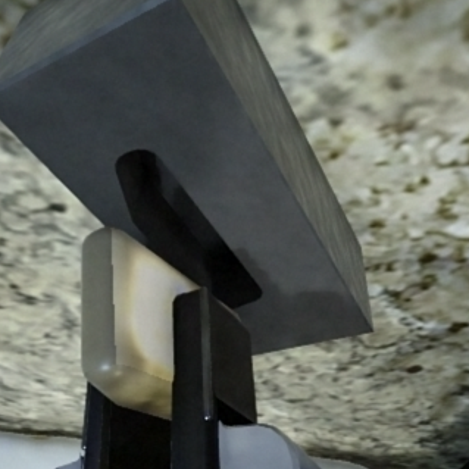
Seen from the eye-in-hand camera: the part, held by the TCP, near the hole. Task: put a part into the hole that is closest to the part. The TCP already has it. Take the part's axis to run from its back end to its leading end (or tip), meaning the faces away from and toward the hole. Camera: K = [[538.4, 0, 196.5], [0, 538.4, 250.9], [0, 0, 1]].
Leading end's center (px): (162, 284)
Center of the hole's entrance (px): (187, 243)
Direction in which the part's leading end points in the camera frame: [-0.11, -0.85, 0.51]
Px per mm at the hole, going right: 4.4
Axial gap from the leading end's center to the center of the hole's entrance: 12 mm
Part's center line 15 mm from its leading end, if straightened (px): (153, 345)
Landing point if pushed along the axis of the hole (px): (168, 243)

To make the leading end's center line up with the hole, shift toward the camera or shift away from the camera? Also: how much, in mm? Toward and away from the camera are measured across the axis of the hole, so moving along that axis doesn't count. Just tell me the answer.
Toward, 1 mm

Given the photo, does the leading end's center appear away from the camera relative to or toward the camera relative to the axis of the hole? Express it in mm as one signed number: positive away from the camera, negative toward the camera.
1

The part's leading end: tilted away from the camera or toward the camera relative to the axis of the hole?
Toward

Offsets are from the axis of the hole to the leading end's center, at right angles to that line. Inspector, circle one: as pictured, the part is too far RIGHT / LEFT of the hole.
Left

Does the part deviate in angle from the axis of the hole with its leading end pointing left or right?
Left
